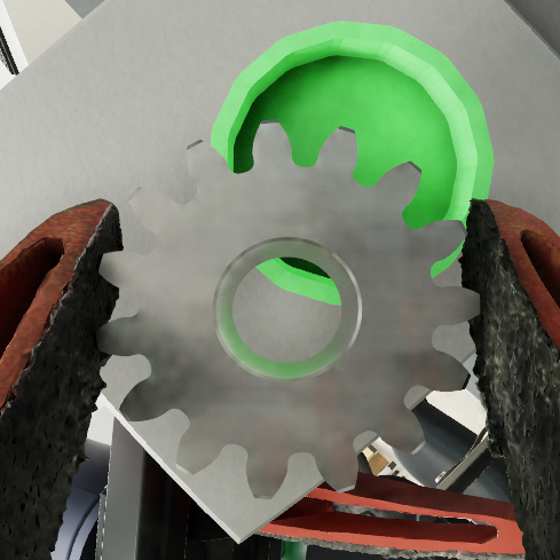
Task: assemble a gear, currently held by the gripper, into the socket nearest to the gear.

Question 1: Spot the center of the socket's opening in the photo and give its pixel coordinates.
(353, 161)
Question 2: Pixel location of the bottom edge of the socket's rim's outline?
(354, 288)
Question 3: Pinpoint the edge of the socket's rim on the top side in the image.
(350, 37)
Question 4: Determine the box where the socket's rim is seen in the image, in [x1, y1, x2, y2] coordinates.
[227, 38, 477, 286]
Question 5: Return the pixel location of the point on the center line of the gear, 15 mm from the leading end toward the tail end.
(287, 309)
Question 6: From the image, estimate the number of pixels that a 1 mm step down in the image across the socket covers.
5.8
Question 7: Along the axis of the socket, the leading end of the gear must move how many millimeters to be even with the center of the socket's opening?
Hard to tell from nearly end-on: roughly 18 to 32 mm. A side view would settle it.
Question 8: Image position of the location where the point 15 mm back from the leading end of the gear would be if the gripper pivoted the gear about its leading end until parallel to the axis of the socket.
(287, 327)
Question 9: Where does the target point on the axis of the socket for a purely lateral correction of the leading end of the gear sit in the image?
(368, 152)
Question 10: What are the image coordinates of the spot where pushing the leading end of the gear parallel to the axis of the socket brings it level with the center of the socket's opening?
(286, 292)
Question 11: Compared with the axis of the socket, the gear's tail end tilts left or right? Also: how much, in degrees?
0°
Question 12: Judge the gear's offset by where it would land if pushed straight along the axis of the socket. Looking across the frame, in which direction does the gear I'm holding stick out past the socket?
To the left.
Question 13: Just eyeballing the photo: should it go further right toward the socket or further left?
It should go further right.
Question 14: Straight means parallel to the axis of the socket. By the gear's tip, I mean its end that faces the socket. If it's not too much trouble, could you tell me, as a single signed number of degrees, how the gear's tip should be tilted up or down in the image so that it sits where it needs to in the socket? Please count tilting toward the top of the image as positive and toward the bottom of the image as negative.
+8°
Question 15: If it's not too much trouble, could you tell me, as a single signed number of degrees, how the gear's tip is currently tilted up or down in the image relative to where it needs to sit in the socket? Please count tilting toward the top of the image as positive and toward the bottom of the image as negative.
-8°
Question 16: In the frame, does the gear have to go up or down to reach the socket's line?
It has to go up in the frame.
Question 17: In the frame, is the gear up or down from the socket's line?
It's down from the line in the frame.
